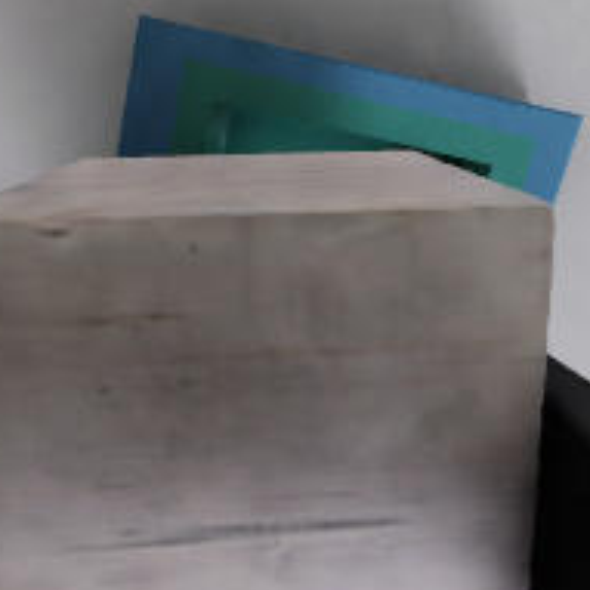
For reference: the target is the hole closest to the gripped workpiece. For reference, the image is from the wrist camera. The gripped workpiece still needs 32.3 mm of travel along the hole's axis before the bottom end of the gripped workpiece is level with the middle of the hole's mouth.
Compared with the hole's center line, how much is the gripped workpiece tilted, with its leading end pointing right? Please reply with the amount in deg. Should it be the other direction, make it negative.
-6.6
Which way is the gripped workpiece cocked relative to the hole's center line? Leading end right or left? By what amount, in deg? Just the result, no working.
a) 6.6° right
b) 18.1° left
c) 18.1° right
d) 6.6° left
d
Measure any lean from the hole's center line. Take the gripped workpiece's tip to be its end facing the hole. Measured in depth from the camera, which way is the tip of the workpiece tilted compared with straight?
Away from the camera
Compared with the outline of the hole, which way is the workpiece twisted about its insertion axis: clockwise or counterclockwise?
It's twisted counterclockwise.
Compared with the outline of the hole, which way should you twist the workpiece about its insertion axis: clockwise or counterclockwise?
Twist it clockwise.
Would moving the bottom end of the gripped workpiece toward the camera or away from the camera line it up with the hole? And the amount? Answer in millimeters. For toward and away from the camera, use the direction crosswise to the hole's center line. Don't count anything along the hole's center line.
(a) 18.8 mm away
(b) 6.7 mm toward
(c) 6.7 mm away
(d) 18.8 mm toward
b
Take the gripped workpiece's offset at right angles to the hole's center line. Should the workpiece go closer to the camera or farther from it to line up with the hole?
Closer
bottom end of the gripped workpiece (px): (254, 306)
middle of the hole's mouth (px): (318, 263)
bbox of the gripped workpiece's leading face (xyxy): [84, 149, 412, 449]
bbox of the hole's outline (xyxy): [164, 100, 492, 414]
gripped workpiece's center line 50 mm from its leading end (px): (252, 396)
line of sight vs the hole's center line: 15.3°
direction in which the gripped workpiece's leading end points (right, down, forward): [-0.02, -0.22, 0.97]
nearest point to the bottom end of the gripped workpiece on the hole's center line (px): (314, 297)
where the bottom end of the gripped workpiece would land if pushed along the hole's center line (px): (268, 272)
